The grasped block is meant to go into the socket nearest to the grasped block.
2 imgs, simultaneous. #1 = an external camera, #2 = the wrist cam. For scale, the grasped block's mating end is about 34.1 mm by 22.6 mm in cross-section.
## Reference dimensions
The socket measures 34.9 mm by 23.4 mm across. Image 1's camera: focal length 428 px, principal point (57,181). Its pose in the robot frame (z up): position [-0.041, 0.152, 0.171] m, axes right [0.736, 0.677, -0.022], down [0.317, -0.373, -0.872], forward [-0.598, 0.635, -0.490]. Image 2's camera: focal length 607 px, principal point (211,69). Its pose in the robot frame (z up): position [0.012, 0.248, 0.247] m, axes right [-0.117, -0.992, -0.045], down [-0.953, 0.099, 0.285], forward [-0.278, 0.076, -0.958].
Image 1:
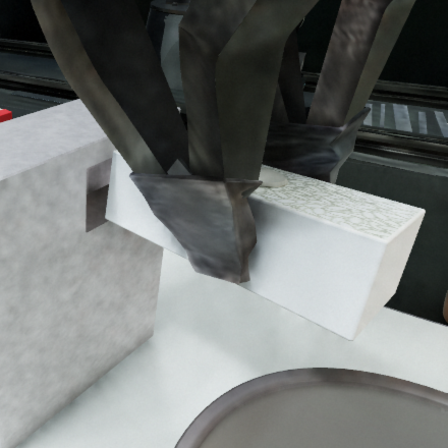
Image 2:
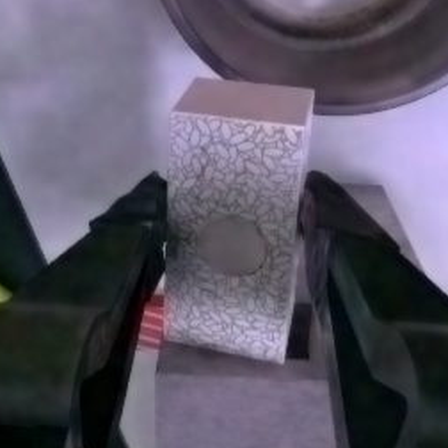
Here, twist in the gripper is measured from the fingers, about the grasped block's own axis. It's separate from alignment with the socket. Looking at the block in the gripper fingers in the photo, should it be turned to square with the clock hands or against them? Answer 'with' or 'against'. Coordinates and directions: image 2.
against
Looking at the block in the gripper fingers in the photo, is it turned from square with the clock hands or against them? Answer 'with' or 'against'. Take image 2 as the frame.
with
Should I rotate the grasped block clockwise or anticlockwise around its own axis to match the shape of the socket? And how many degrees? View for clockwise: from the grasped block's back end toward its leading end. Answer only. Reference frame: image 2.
Anticlockwise, 12°
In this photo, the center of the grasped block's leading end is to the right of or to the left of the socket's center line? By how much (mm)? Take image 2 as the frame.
Left, 7.5 mm
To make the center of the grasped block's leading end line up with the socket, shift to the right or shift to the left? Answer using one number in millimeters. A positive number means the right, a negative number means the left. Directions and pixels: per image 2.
7.5
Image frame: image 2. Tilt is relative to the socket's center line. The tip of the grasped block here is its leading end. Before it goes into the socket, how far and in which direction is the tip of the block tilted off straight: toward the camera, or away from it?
5° away from the camera
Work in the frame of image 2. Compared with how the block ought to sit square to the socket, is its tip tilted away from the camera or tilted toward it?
Away from the camera
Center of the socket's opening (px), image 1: (125,183)
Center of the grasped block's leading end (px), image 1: (143,177)
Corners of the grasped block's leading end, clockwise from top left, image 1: (112,150), (178,140), (168,200), (103,218)
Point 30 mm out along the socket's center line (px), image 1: (204,222)
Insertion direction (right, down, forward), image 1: [-0.64, -0.37, 0.68]
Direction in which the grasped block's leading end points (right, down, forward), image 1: [-0.63, -0.29, 0.72]
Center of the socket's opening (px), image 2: (256,327)
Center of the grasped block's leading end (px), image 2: (230,322)
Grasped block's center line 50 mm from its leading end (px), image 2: (235,171)
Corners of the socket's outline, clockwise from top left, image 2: (198,298), (312,303), (322,360), (192,354)
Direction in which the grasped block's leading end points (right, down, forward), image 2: [-0.02, 0.93, 0.37]
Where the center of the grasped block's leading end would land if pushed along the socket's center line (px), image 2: (230,325)
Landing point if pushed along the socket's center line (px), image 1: (140,176)
